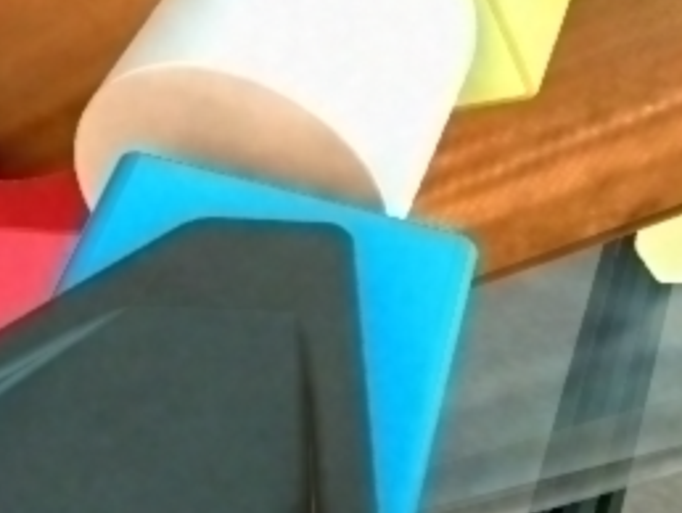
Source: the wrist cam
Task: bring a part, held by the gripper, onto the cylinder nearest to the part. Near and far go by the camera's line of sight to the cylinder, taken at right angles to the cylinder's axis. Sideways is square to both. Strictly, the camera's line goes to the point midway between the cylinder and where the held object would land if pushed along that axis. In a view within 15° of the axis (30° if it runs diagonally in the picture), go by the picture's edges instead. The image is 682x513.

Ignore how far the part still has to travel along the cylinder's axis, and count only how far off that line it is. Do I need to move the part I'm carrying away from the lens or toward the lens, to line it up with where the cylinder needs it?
I need to move it toward the lens.

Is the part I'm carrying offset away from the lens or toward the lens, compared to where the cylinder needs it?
It's offset away from the lens.

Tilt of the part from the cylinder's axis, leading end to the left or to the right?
Left

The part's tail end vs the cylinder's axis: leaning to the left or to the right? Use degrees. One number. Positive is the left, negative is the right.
-5

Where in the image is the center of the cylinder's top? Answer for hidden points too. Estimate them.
(228, 202)

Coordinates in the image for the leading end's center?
(282, 312)

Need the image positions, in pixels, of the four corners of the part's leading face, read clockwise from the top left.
(120, 143), (482, 235), (422, 459), (111, 378)

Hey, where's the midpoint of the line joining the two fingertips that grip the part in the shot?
(251, 375)

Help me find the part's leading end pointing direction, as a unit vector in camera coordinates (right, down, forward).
[0.20, -0.66, 0.72]

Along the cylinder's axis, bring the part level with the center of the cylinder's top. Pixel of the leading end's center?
(303, 268)

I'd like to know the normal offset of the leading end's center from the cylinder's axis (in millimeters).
8.8 mm
